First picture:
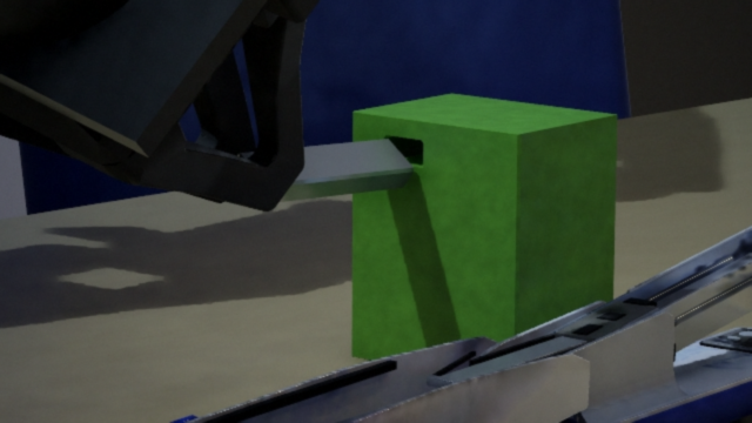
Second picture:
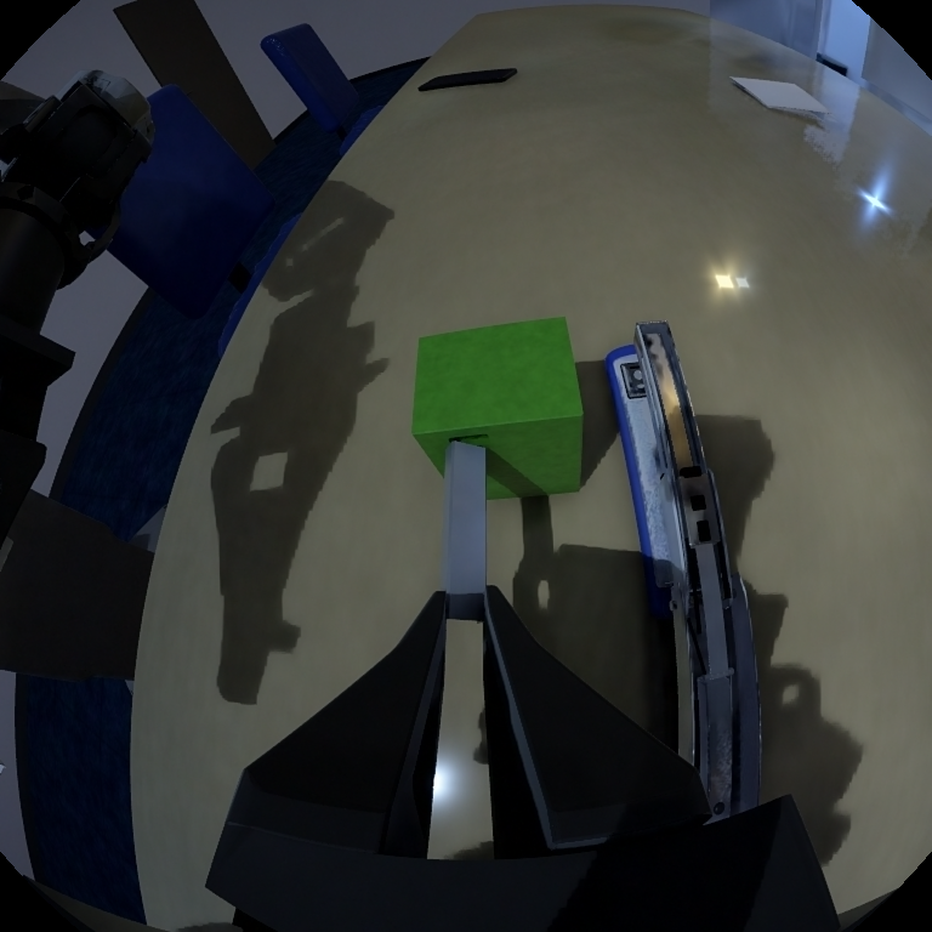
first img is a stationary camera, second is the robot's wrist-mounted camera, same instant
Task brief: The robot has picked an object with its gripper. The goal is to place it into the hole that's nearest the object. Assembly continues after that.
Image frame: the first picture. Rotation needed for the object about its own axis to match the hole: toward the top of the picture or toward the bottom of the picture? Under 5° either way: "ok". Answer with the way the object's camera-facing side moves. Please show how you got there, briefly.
Across its leading end, its midline runs from (380, 146) to (409, 178)
Matched to the hole, that would run from (376, 159) to (413, 165)
So it's rolled about 36° toward the bottom of the picture
So: up
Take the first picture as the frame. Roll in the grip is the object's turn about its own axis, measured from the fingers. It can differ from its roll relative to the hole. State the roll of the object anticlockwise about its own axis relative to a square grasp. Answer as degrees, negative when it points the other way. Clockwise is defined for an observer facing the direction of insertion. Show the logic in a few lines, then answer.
Across its leading end, its midline runs from (380, 146) to (409, 178)
Square in the fingers, that would run from (377, 153) to (412, 170)
So it's rolled about 22° clockwise
So: -22
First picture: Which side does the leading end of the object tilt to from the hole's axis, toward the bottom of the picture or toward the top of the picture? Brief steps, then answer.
Leading end at (394, 162)
30 mm back along its center line: (313, 171)
If it were straight, that would be at (313, 178)
The difference has a component of 7.8 px toward the top of the picture
At about 4.29 px/mm, that's 7.8 / 4.29 = 1.8 mm
Its tail end leans asin(1.8 / 30) = 3° that way, so its leading end points toward the bottom of the picture
So: down
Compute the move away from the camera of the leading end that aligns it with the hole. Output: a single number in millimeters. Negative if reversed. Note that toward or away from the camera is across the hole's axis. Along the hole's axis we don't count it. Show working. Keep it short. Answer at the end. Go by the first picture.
The first picture: leading end at (394, 162), hole at (403, 151)
The second picture: leading end at (466, 448), hole at (469, 441)
Let g be the gap along the axis, d the offset away from the first picture's camera, and s the offset downward in the first picture
s ≈ 2.2 mm
In the first picture it looks 2.5 mm out along the axis: 0.64 g + 0.77 d = 2.5
In the second picture it looks -1.0 mm across the axis (right is positive): -0.88 d + 0.47 s = -1.0
Solving: g = 1.1 mm, d = 2.3 mm
So: -2.3
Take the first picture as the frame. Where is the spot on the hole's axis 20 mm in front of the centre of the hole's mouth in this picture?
(349, 162)
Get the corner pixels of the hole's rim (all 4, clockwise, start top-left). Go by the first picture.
(383, 134), (423, 140), (423, 168), (383, 162)
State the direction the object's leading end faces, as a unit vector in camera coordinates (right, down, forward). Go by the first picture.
[0.64, -0.08, 0.76]
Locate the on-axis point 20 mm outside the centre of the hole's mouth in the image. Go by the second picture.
(470, 502)
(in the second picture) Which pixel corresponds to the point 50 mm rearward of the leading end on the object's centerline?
(463, 610)
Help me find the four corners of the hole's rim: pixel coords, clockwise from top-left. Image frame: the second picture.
(447, 438), (487, 433), (491, 443), (453, 448)
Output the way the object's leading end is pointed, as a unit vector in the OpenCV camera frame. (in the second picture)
[0.02, -0.88, 0.47]
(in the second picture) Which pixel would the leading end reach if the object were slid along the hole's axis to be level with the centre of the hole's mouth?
(466, 445)
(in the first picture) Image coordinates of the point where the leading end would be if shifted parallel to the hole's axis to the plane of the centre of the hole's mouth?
(398, 161)
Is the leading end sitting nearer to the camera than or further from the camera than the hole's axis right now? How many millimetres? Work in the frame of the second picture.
further, 3.0 mm
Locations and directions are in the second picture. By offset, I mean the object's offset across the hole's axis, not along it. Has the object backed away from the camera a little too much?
Yes
